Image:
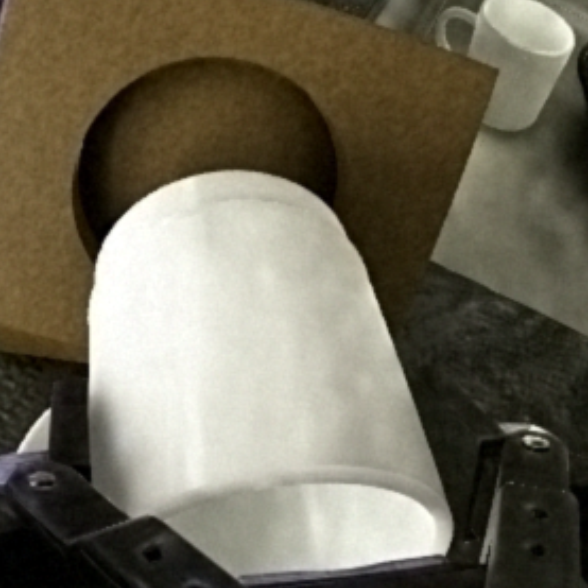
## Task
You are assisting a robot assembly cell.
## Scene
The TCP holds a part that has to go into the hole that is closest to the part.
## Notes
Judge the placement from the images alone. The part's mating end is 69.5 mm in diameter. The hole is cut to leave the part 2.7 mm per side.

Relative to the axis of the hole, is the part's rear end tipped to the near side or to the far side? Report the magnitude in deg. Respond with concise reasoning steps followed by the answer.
If it were straight, the part would be seen about 23° from end-on
It's seen about 42° from end-on
Its rear end leans 42 - 23 = 19° to the far side, so its leading end points to the near side
=> Far side, 19°

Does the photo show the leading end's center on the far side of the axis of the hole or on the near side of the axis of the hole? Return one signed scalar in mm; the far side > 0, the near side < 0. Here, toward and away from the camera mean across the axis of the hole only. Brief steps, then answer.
Leading end at (223, 274), hole at (212, 197)
Gap along the axis ≈ 12.1 mm
Pushed straight in, it lands at (220, 257)
Its miss has a component of 60.8 px to the far side
Scale that way ≈ 3.51 px/mm
Offset = 60.8 / 3.51 = 17.3 mm
=> 17.3

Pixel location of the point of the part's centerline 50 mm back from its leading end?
(250, 427)

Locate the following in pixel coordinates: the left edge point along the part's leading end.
(99, 298)

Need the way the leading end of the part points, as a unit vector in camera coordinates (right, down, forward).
[-0.06, -0.67, 0.74]

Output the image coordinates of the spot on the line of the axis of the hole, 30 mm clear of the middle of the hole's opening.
(220, 234)

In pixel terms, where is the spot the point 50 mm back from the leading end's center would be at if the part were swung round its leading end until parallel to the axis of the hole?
(241, 367)
